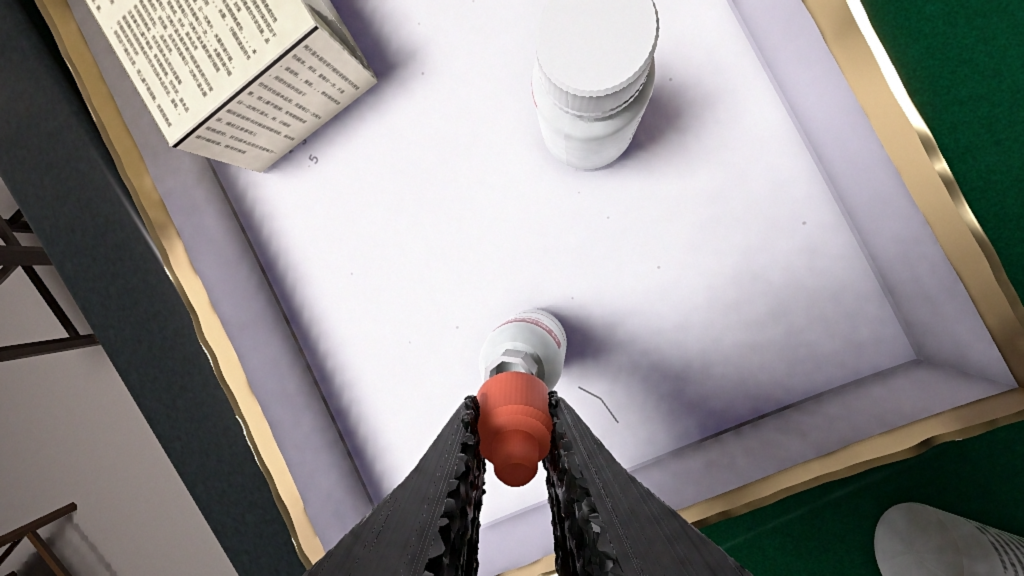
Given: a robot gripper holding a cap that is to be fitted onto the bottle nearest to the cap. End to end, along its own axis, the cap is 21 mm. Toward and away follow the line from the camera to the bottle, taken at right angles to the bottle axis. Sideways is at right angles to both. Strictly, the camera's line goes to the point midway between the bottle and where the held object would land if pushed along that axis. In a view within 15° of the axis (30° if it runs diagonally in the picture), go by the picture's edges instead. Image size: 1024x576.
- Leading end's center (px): (513, 402)
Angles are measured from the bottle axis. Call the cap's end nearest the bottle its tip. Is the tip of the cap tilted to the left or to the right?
The tip is tilted to the left.
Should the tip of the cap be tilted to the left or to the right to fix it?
The tip should be tilted to the right.
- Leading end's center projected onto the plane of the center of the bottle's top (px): (518, 391)
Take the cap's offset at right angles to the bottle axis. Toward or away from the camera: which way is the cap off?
Away from the camera
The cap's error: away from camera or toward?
Away from the camera.
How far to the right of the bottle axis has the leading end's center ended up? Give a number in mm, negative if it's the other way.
3.6
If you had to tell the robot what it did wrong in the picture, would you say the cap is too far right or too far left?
I'd say it's too far right.
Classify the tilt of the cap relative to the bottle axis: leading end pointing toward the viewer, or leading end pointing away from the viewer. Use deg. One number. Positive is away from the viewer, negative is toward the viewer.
-14
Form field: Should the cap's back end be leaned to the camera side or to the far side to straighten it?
The back end should be leaned 14° to the camera side.
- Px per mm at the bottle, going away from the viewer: 3.6
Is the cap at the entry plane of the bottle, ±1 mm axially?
No
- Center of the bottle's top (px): (508, 382)
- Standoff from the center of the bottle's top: 8.8 mm
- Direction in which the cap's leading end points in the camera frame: [-0.02, -0.40, 0.92]
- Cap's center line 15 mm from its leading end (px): (515, 450)
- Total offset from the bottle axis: 3.7 mm
